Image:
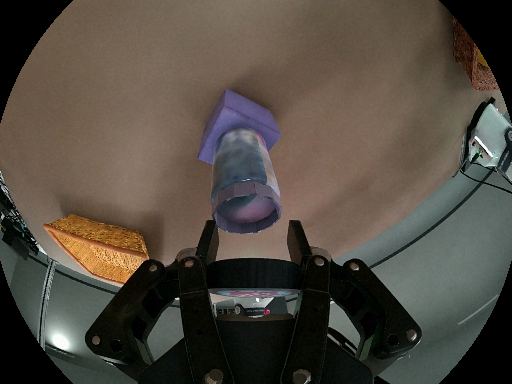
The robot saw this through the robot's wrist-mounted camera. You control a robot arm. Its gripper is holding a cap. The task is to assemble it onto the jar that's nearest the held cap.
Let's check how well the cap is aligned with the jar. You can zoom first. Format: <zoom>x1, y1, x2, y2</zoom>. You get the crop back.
<zoom>170, 150, 340, 320</zoom>
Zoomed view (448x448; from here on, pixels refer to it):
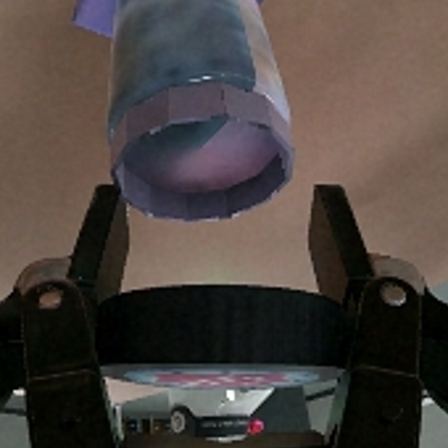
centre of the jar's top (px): (204, 176)
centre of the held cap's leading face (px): (221, 318)
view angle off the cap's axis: 77°
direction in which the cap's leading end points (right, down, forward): [0.00, -0.79, 0.61]
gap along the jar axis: 35 mm
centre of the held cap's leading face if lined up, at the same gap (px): (221, 315)
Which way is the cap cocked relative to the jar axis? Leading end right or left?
right
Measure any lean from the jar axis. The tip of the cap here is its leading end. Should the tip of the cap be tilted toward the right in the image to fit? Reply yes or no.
no
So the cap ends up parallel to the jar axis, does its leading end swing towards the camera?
no
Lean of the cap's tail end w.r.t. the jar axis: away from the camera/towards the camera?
away
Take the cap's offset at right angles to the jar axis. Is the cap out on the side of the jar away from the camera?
Yes
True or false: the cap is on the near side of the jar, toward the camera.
False
